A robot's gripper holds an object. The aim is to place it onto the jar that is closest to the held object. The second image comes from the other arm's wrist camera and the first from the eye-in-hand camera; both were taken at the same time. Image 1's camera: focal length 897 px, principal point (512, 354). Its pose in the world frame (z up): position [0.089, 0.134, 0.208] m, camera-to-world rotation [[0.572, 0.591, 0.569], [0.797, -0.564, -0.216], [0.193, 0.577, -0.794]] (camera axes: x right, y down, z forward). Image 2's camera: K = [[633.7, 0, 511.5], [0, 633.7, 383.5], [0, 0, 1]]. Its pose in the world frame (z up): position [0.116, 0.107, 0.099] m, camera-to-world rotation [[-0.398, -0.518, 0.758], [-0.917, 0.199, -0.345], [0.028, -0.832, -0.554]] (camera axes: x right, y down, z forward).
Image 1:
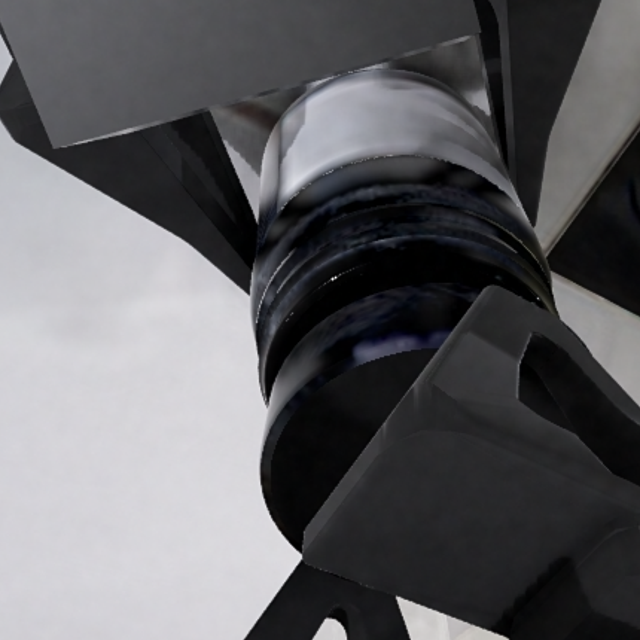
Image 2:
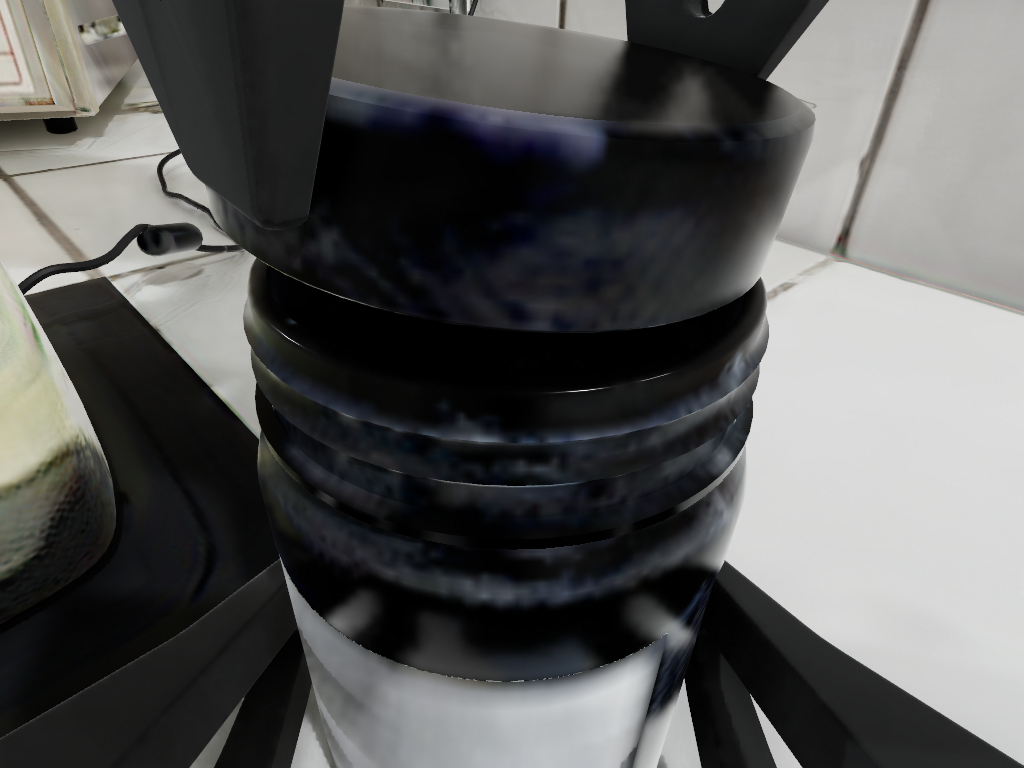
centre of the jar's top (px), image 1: (419, 383)
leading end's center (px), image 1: (440, 423)
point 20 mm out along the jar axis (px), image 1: (432, 452)
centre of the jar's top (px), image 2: (507, 253)
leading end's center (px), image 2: (496, 200)
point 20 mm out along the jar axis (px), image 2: (512, 61)
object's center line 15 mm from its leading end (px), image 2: (511, 67)
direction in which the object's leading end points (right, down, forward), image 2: [-0.12, 0.81, 0.57]
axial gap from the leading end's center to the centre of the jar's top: 3 mm
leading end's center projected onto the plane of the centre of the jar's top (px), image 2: (496, 227)
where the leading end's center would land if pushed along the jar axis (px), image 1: (438, 412)
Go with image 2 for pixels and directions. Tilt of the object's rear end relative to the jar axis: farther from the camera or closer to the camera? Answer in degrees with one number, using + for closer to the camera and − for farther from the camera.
+1
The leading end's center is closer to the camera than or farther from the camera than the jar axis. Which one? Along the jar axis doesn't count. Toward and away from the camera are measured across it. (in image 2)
farther
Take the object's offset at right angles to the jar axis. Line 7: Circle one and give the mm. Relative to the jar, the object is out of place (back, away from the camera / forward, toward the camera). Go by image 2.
Back, away from the camera, 8 mm
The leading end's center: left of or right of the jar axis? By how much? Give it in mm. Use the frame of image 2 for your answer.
left, 1 mm
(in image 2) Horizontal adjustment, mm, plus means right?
1 mm
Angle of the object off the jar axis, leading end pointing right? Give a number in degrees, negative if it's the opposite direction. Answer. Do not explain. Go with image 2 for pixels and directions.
-6
